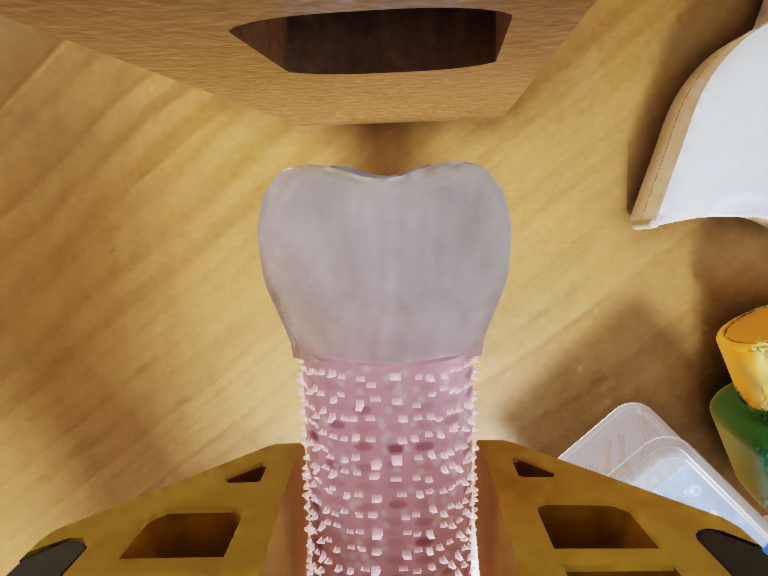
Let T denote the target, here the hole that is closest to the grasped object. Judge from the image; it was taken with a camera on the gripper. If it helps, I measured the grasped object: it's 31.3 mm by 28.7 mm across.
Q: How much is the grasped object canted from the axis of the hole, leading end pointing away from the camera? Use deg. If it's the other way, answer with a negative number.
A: -1

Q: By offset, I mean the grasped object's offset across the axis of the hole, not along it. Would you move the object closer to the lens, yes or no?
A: Yes

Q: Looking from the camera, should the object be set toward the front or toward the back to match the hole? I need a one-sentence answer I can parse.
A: It should be set toward the front.

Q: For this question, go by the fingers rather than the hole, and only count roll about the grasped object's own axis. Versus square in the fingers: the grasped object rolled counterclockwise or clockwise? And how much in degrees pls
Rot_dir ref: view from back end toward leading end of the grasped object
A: Counterclockwise, 1°

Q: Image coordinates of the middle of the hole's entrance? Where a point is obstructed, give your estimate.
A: [379, 48]

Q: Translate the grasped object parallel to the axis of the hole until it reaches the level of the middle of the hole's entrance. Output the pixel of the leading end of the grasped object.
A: [382, 51]

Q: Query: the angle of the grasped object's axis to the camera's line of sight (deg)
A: 89°

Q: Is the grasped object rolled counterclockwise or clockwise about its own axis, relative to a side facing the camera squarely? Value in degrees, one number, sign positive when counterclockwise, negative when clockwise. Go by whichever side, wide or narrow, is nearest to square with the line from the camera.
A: +1

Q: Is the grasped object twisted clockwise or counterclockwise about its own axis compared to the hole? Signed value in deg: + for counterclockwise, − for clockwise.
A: -5

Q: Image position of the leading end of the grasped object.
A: [384, 163]

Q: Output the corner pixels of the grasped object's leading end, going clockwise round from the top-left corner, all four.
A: [270, 163], [493, 159], [461, 162], [313, 165]

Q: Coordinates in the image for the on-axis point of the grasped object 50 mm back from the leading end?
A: [391, 515]

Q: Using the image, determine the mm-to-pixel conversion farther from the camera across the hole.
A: 1.9

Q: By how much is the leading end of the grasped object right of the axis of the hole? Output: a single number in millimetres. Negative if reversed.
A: +0.3

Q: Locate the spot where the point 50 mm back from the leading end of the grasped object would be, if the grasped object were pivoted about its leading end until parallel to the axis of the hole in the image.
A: [393, 520]

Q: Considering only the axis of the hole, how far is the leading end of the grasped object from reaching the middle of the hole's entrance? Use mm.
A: 13.6 mm

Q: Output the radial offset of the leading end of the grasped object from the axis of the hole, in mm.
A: 1.8 mm
